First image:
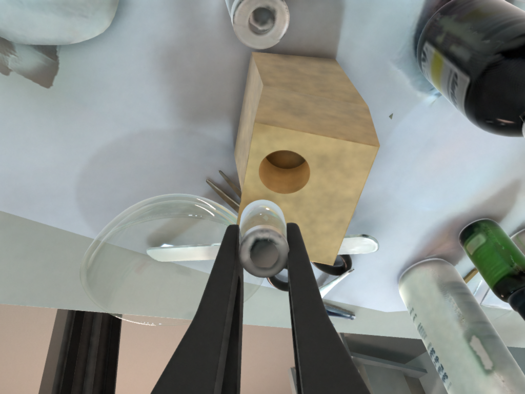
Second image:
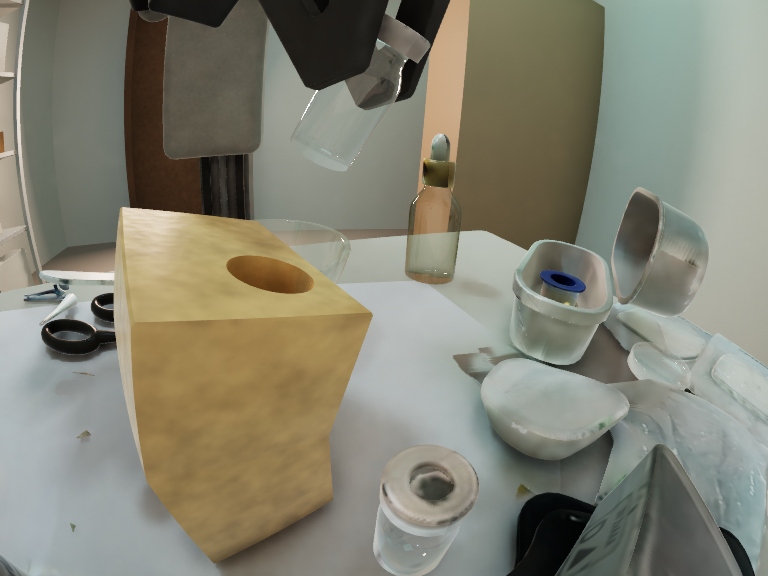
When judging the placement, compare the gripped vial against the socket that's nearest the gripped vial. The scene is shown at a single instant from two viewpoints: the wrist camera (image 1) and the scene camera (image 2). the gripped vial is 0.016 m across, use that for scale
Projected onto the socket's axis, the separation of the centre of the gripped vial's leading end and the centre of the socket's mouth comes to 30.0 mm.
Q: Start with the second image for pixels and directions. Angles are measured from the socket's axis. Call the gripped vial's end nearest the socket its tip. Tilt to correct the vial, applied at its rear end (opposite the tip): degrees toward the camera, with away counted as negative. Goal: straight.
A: -21.6°

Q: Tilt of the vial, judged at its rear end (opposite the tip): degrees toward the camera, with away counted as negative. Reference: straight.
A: 21.6°

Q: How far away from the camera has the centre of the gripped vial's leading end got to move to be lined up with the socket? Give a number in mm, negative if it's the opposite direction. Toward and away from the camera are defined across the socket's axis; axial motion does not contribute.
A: -5.9

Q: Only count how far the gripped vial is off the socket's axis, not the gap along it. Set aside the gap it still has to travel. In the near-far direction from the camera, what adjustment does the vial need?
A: Move it nearer the camera.

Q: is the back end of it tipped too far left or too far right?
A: right

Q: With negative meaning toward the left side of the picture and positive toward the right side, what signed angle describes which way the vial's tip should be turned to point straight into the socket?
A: +10.7°

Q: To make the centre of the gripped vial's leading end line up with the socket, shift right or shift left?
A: left

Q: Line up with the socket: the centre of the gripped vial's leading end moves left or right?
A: left
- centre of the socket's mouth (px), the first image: (284, 172)
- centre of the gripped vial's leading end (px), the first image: (262, 221)
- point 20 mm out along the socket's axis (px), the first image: (281, 200)
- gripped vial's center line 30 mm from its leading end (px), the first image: (263, 249)
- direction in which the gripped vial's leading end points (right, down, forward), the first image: [-0.01, -0.22, 0.98]
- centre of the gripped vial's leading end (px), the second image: (320, 151)
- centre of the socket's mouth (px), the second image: (270, 272)
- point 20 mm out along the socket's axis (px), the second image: (293, 190)
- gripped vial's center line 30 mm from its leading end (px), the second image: (391, 41)
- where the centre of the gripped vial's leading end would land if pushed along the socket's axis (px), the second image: (286, 268)
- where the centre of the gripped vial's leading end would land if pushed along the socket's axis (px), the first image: (269, 176)

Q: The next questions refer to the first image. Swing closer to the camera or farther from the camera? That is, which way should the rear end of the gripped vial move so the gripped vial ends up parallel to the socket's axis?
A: farther
